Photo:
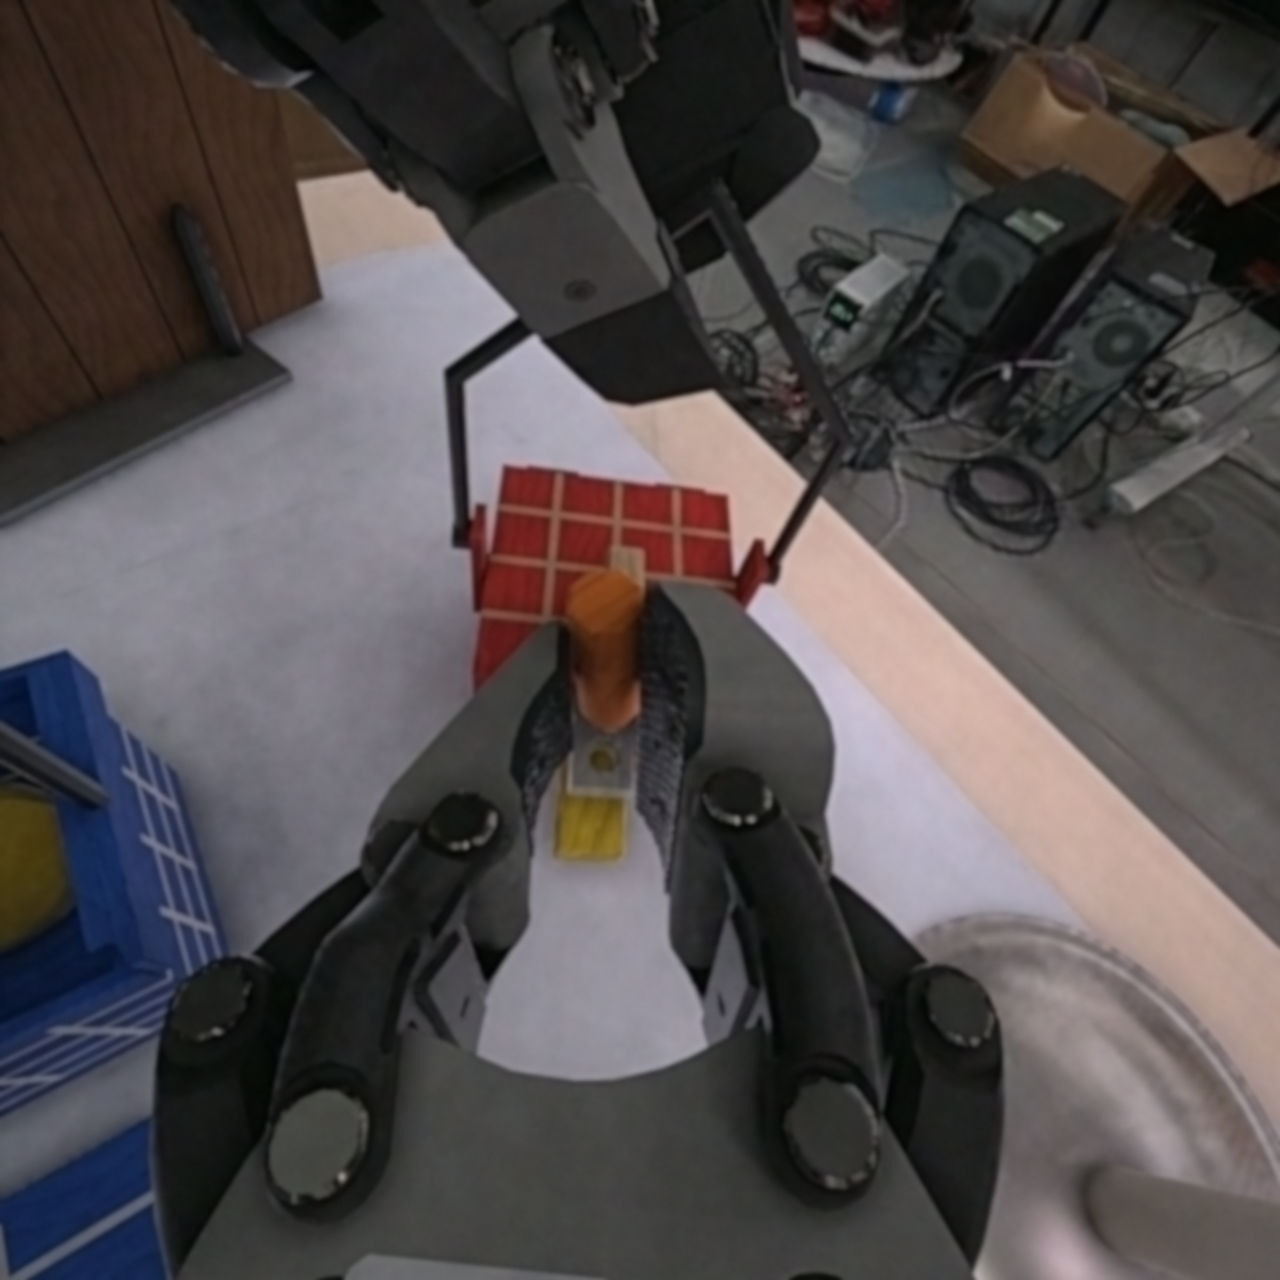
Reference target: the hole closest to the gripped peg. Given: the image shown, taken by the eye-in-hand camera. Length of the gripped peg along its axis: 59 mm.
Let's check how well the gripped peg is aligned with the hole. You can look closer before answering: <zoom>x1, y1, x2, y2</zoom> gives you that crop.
<zoom>570, 640, 730, 800</zoom>
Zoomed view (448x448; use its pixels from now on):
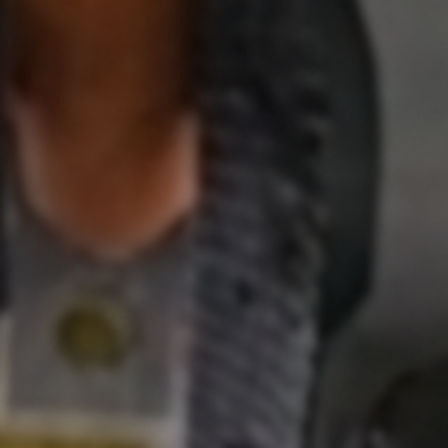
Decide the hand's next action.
Swing the gripped peg's back end 8° right and 5° away from the camera, pivoting on its bottom. Move the gripped peg 0.8 mm right and 1.5 mm toward the camera. Then guide it straight in.
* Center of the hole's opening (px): [92, 322]
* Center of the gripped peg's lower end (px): [114, 241]
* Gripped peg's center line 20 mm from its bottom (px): [110, 147]
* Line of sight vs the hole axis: 22°
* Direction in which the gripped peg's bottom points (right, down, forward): [-0.02, 0.48, 0.88]
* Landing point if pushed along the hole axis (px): [90, 305]
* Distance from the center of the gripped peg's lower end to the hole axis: 1.7 mm
